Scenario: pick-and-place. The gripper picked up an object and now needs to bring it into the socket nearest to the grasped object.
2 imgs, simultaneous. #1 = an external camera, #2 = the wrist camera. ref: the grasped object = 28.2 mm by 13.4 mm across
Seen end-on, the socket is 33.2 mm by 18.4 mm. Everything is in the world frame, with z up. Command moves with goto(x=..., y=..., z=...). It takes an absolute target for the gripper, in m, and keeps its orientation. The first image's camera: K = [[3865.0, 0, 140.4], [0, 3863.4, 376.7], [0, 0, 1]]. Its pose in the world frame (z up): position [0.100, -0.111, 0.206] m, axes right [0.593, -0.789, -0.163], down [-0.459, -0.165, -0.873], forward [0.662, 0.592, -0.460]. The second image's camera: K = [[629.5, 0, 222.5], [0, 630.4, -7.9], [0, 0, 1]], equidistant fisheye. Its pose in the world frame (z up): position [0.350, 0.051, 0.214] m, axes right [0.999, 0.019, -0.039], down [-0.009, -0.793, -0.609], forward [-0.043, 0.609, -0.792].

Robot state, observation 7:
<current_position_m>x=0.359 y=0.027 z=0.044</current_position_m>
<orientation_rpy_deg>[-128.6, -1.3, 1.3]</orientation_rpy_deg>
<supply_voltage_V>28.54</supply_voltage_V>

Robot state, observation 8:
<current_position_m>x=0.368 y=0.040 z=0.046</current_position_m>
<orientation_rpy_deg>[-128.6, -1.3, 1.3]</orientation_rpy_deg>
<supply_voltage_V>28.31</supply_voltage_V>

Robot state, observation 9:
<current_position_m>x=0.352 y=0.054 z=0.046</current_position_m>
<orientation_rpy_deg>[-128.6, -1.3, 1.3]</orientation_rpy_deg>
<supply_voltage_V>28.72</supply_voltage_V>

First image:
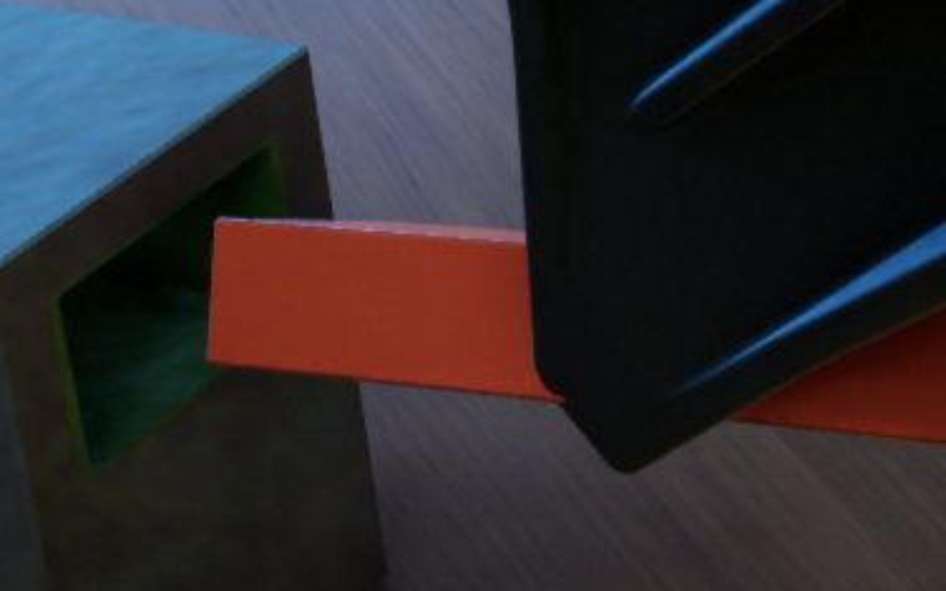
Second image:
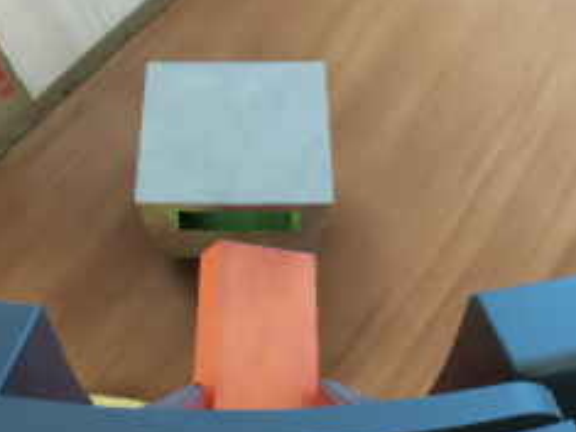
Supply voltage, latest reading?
28.72 V
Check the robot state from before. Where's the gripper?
x=0.352 y=0.054 z=0.046
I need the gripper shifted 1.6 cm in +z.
goto(x=0.352, y=0.054, z=0.062)
